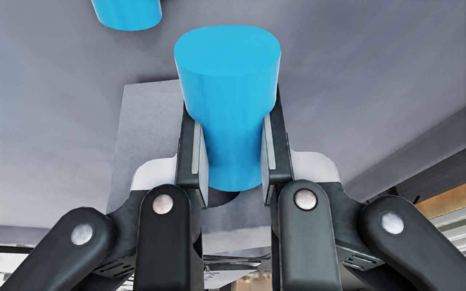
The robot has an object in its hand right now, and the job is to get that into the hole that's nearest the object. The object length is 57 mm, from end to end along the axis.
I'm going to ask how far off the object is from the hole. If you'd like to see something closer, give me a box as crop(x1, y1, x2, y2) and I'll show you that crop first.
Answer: crop(80, 0, 360, 280)
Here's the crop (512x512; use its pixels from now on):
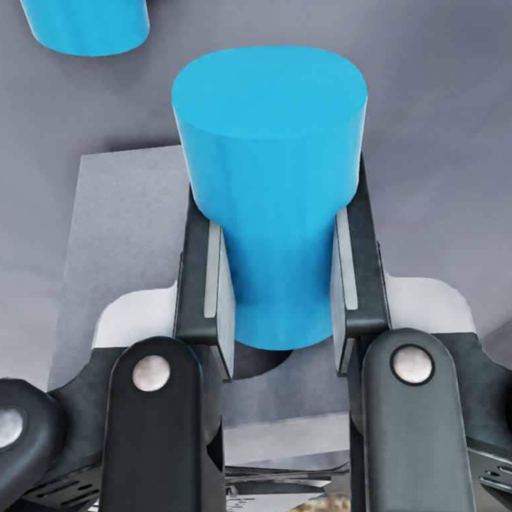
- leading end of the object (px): (282, 304)
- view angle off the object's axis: 33 degrees
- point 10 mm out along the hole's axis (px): (231, 315)
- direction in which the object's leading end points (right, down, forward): [0.01, 0.61, 0.79]
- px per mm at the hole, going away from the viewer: 3.5
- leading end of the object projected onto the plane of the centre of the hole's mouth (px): (283, 327)
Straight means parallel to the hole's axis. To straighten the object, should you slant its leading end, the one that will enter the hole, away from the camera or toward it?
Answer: away
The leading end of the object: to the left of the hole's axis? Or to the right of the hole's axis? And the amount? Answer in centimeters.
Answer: right, 1.2 cm
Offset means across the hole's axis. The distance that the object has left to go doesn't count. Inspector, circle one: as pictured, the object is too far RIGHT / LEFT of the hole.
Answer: Right
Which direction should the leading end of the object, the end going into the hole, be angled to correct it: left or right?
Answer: right
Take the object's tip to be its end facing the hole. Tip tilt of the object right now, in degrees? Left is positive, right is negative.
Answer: +2°
